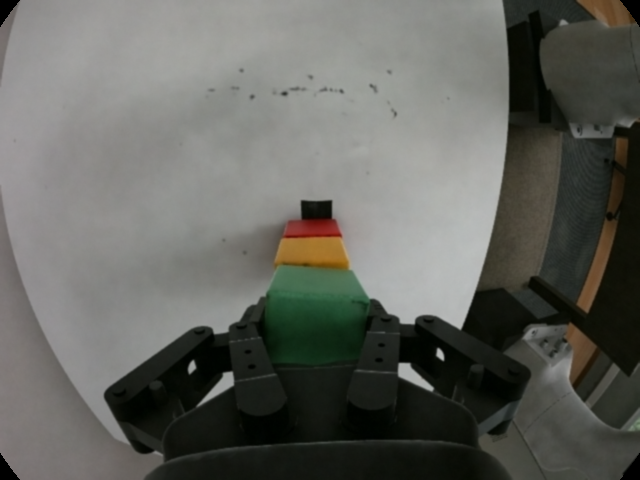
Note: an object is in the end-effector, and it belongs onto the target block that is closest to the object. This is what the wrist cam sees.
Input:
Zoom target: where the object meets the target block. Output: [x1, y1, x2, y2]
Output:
[240, 220, 410, 390]
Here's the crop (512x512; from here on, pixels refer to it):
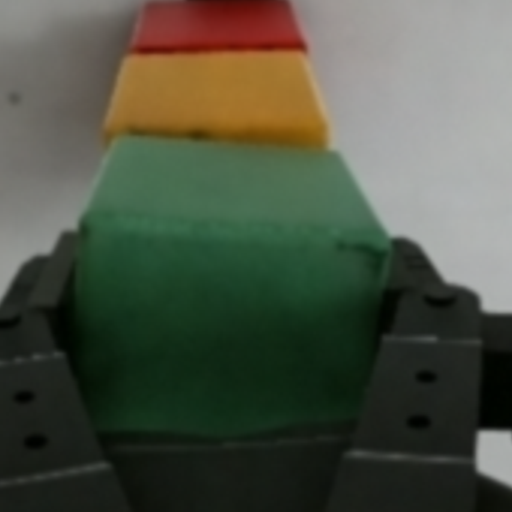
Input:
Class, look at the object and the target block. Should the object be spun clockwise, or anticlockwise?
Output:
anticlockwise
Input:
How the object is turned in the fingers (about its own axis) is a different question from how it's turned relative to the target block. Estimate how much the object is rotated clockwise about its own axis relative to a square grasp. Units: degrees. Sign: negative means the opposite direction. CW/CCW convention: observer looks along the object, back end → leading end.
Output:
7
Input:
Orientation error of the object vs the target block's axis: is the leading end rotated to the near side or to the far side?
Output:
far side
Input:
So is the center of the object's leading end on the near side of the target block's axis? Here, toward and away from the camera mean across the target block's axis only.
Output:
no
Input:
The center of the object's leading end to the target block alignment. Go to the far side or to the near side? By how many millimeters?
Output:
near side, 2 mm
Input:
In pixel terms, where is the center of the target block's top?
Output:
(219, 226)
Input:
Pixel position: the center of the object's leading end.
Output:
(220, 248)
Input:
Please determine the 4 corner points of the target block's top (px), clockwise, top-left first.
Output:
(102, 131), (330, 123), (323, 306), (122, 313)
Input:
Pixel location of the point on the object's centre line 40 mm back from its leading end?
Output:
(224, 342)
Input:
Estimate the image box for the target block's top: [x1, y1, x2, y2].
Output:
[102, 123, 330, 313]
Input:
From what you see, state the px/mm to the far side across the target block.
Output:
3.9
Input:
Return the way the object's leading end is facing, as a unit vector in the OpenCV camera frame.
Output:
[-0.04, -0.17, 0.98]
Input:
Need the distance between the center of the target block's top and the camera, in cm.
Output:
17.3 cm
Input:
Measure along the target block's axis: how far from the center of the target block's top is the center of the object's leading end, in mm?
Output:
5 mm
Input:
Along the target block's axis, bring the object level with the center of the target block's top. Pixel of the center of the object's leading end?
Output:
(219, 234)
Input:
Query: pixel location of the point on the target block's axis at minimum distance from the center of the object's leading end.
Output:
(220, 239)
